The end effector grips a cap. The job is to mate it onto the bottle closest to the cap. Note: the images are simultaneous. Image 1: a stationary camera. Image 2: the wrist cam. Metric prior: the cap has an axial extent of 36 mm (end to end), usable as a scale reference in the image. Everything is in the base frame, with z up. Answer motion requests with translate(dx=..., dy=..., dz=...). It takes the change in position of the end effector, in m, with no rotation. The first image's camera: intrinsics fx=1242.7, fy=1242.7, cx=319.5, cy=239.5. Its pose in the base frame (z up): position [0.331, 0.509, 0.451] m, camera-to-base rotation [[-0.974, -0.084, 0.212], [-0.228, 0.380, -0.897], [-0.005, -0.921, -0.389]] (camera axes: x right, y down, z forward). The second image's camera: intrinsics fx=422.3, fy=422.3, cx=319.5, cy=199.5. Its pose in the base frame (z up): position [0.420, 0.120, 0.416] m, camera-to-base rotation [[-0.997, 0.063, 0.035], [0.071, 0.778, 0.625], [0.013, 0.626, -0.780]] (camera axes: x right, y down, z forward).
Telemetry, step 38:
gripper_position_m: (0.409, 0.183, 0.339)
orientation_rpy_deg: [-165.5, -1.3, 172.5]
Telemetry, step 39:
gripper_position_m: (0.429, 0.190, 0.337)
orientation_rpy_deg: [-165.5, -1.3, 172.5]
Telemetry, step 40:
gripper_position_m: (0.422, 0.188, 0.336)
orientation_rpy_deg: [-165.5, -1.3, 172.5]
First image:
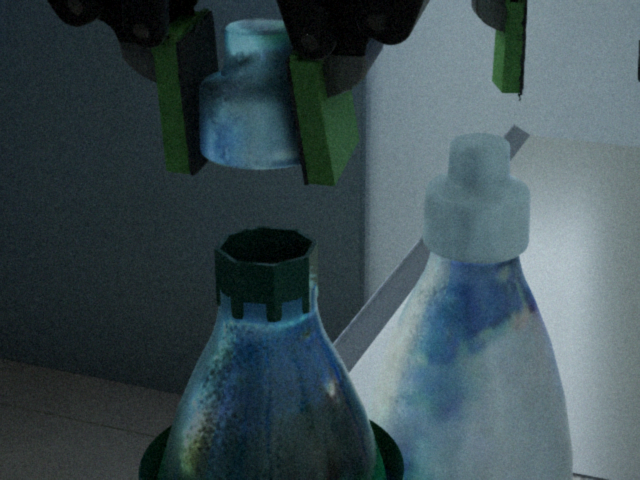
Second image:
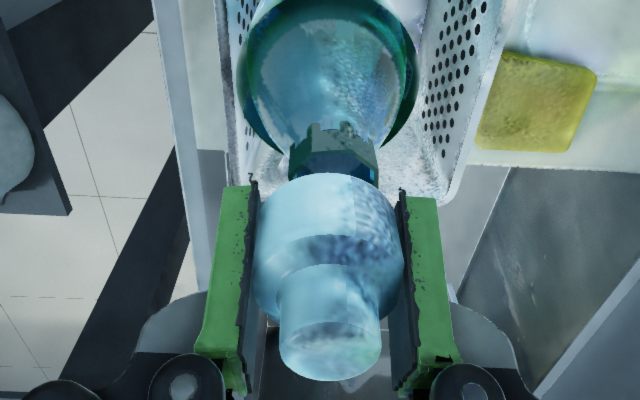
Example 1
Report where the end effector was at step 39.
(0.429, 0.190, 0.337)
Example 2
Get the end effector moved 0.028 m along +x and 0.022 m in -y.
translate(dx=0.028, dy=-0.022, dz=0.000)
